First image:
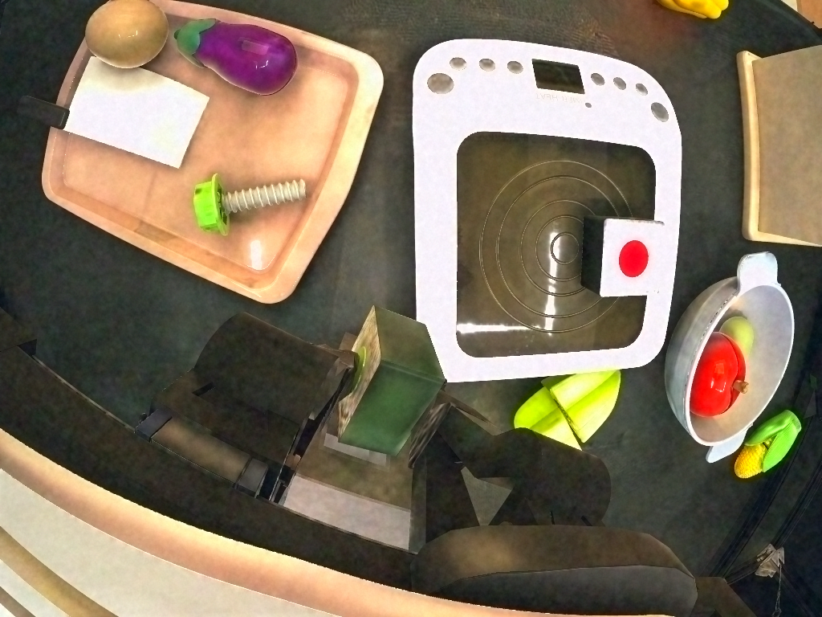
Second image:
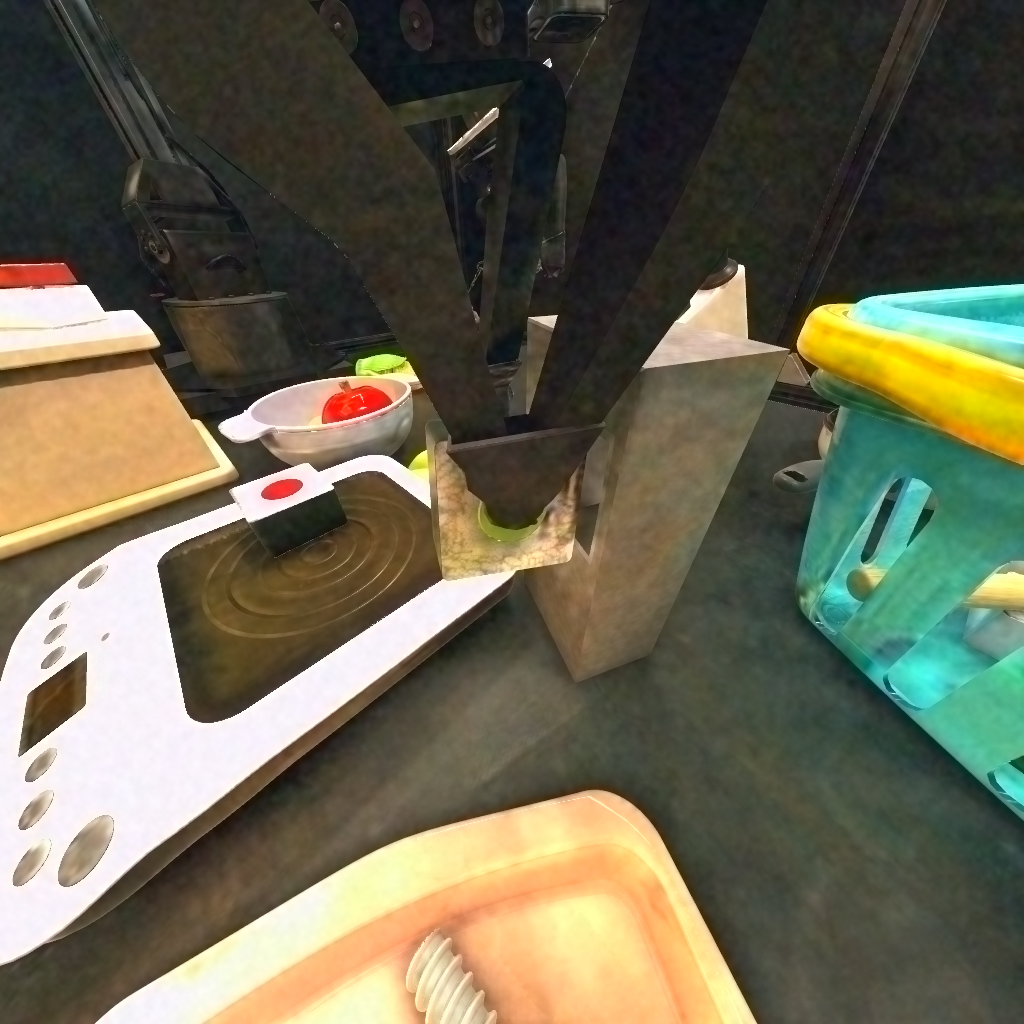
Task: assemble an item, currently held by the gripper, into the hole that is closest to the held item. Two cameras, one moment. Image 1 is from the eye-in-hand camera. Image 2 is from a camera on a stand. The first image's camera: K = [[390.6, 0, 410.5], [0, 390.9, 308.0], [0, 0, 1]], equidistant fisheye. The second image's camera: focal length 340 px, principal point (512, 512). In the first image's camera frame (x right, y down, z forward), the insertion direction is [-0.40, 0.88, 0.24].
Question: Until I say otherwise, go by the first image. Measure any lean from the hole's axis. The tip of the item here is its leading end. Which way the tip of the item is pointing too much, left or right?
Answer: It points too much to the left.
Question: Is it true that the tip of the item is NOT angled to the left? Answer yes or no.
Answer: no
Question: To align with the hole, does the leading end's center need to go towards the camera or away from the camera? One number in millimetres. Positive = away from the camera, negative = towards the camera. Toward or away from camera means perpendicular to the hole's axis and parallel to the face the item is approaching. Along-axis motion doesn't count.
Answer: 0.1
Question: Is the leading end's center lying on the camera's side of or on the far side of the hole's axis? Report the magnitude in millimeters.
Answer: 0.1 mm to the camera's side
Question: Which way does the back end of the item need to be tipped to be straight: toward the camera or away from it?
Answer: The back end needs to be tipped away from the camera.
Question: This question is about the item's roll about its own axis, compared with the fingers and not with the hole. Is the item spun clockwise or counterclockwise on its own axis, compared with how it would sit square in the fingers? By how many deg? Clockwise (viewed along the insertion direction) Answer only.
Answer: 12.2° counterclockwise
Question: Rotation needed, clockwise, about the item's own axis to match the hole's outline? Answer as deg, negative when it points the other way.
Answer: 10.1
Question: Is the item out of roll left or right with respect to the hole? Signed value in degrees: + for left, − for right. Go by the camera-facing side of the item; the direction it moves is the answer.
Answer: -10.1
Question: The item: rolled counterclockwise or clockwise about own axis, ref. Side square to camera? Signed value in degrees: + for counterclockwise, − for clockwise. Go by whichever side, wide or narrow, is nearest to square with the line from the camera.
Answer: 21.1
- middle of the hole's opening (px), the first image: (359, 426)
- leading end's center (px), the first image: (364, 416)
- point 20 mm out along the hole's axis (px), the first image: (378, 384)
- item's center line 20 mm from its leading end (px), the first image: (385, 377)
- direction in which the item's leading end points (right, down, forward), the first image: [-0.44, 0.83, 0.35]
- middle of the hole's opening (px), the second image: (578, 485)
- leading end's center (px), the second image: (562, 488)
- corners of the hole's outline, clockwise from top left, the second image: (565, 408), (610, 444), (589, 557), (556, 512)
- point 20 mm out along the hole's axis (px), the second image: (515, 499)
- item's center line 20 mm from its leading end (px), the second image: (496, 494)
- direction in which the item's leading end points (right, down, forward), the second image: [0.95, -0.10, 0.29]
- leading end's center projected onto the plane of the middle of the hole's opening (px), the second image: (578, 485)
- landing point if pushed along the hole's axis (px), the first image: (359, 426)
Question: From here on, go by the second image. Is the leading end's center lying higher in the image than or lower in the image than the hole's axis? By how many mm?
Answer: 0.1 mm higher
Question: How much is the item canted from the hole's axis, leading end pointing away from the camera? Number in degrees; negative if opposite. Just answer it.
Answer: 2.3
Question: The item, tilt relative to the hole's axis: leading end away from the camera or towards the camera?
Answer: away
